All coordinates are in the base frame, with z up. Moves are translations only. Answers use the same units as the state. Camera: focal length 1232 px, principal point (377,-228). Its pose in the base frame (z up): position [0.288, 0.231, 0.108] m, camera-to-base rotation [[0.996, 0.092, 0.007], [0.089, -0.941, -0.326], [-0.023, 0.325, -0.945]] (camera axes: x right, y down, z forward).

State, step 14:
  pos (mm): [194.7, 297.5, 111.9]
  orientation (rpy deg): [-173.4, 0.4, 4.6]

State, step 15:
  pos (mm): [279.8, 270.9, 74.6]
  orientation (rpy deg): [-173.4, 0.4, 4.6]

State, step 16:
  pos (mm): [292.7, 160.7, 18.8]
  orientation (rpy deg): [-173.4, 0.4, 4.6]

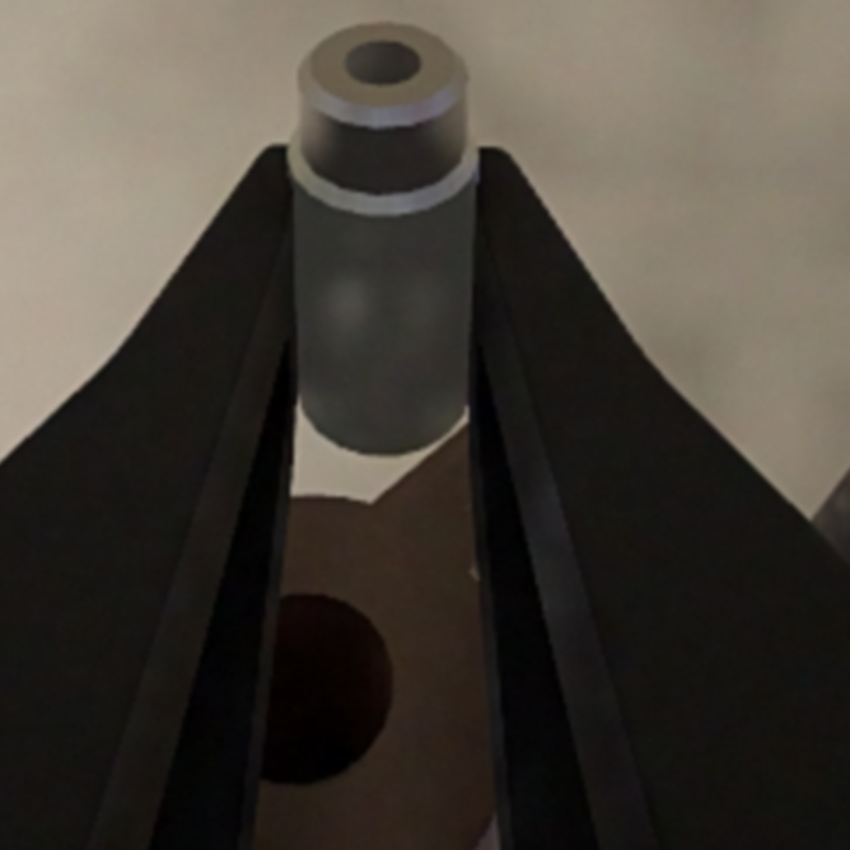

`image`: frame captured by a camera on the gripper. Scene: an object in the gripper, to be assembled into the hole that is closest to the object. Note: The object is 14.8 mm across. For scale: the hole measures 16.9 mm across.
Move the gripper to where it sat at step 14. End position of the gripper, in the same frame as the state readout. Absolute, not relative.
[194.7, 297.5, 111.9]

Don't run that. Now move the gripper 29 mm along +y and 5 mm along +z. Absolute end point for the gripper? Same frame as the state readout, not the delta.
[292.7, 189.7, 23.8]

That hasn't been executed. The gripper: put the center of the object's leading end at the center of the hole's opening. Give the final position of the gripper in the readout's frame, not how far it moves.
[287.8, 131.2, 22.9]
